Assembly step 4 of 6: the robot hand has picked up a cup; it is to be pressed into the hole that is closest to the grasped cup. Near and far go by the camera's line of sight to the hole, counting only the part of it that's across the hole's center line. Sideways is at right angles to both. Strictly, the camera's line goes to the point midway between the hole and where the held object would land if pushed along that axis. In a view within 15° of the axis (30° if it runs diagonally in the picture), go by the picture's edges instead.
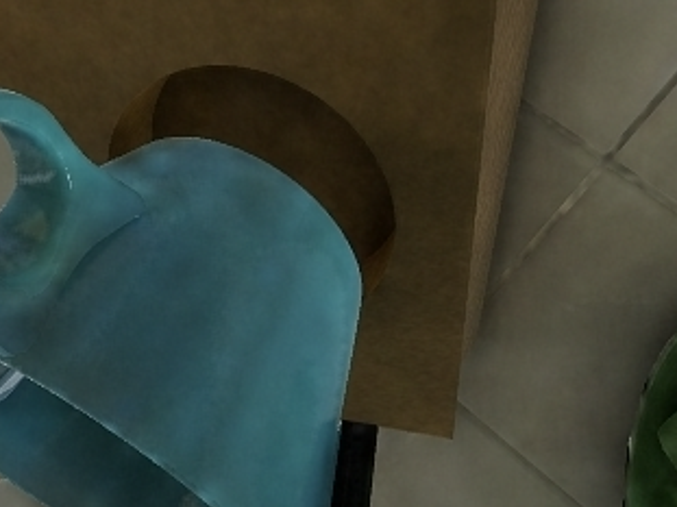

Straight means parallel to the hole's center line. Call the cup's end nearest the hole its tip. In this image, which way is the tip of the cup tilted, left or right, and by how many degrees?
Right, 4 degrees
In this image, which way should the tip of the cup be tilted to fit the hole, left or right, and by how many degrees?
Left, 4 degrees
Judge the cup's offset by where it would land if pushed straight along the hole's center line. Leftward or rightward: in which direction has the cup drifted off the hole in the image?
Rightward
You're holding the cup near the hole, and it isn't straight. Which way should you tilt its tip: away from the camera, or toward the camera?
away
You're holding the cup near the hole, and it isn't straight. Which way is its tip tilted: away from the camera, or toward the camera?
toward
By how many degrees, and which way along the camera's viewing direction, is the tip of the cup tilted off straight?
14° toward the camera
